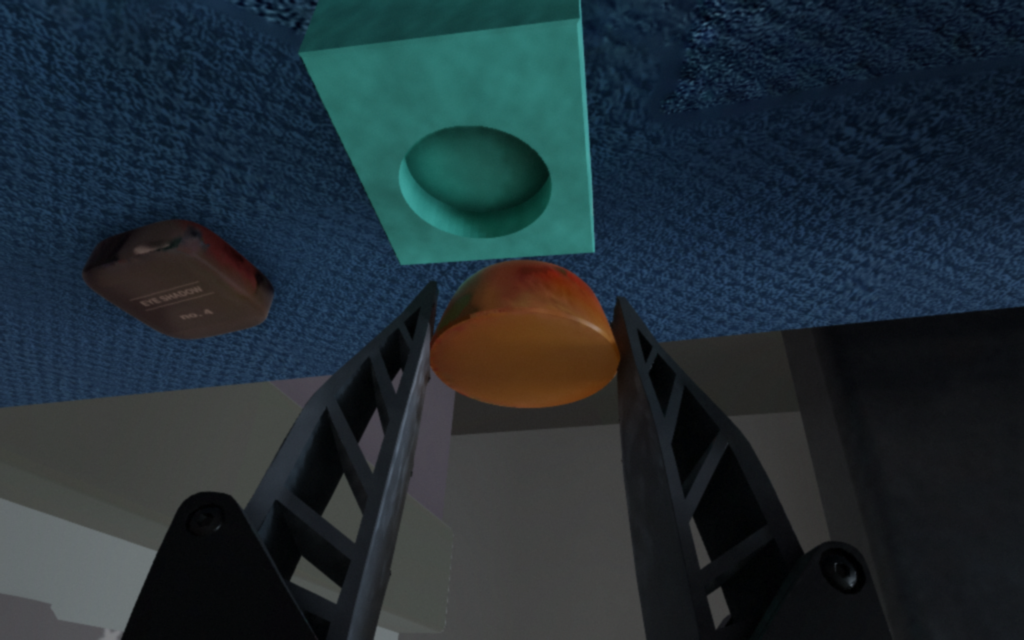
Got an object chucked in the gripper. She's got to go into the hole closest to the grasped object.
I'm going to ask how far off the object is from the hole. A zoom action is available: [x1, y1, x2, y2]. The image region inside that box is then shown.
[300, 80, 780, 560]
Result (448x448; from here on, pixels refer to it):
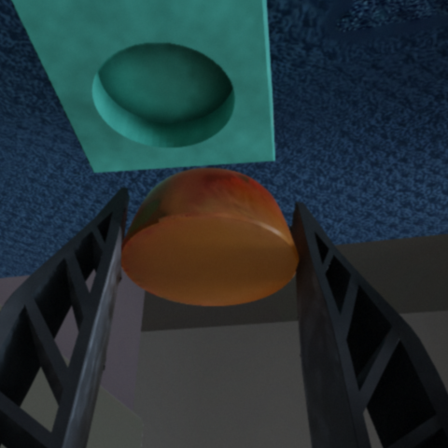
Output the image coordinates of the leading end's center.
(210, 206)
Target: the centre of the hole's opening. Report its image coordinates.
(163, 100)
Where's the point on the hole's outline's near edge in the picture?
(164, 42)
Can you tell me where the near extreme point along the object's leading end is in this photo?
(216, 164)
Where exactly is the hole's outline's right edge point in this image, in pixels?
(234, 105)
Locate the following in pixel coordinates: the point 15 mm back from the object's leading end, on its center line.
(208, 260)
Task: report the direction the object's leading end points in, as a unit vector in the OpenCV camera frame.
[0.04, -0.82, 0.57]
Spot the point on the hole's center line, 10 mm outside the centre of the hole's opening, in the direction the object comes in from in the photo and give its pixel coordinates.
(160, 127)
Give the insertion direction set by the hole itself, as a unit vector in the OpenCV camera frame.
[0.04, -0.83, 0.55]
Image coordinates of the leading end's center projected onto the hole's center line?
(153, 200)
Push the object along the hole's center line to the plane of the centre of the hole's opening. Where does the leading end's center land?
(214, 106)
